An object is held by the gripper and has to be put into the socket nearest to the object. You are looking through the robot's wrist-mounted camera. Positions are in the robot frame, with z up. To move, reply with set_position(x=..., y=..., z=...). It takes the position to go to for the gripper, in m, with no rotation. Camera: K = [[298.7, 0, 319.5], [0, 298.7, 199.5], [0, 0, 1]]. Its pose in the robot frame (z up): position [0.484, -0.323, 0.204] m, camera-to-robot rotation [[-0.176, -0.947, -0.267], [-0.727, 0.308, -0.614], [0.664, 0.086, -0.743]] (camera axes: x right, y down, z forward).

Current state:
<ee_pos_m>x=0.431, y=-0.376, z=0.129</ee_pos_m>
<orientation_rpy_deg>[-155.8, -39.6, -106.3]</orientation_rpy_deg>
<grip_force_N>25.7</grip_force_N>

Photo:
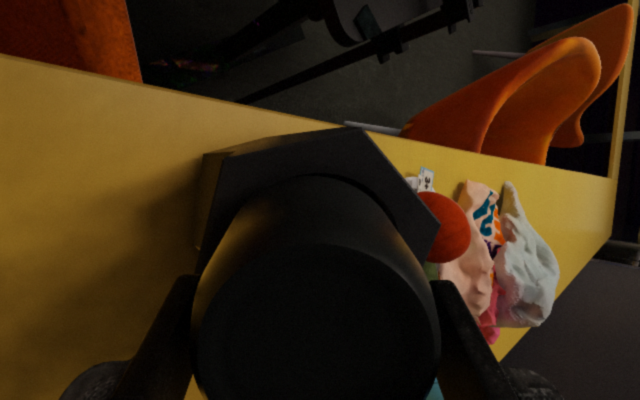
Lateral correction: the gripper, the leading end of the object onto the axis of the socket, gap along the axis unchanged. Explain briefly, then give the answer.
Now at x=0.431, y=-0.376, z=0.129
Move by x=-0.001, y=-0.003, z=0.002
x: 0.431 - 0.001 = 0.430
y: -0.376 - 0.003 = -0.379
z: 0.129 + 0.002 = 0.131
Answer: set_position(x=0.430, y=-0.379, z=0.131)
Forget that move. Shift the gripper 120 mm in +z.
set_position(x=0.431, y=-0.376, z=0.249)
